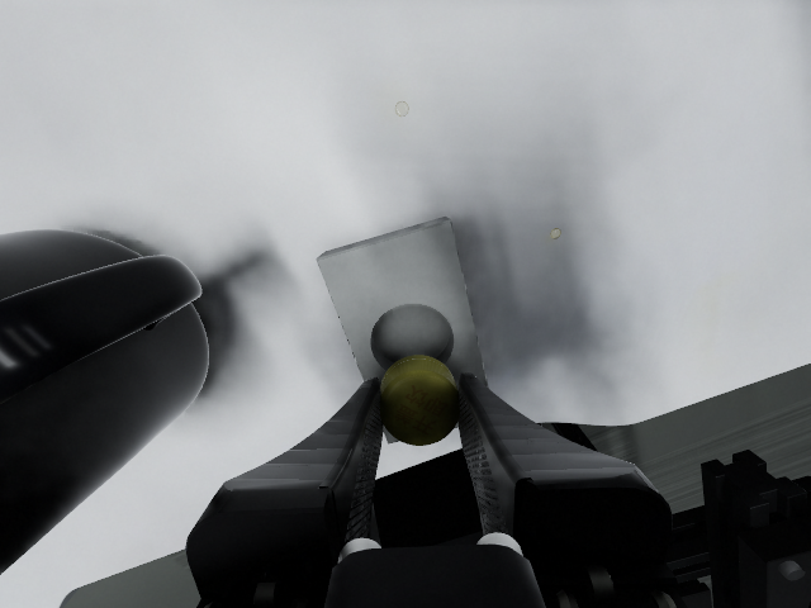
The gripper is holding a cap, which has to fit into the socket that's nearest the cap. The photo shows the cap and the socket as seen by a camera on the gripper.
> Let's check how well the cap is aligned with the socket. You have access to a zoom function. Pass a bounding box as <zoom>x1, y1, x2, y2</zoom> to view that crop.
<zoom>330, 290, 550, 510</zoom>
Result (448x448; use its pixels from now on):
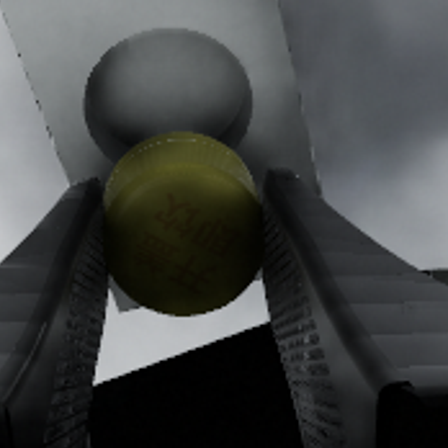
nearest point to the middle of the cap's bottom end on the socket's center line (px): (169, 119)
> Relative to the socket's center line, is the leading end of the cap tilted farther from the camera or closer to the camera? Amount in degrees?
9.6° farther
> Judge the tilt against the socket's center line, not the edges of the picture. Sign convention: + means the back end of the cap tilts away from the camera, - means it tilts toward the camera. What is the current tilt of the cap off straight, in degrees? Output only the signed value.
-9.6
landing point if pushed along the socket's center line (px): (178, 188)
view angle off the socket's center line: 27.3°
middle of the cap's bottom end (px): (179, 203)
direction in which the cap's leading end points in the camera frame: [-0.01, -0.18, 0.98]
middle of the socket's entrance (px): (168, 107)
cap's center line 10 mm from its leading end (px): (182, 227)
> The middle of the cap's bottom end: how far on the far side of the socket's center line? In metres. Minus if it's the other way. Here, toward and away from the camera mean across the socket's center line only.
0.019
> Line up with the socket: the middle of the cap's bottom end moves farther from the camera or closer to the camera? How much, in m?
0.019 m closer
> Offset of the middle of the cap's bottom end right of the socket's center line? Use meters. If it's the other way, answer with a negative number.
0.001
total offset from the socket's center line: 0.019 m
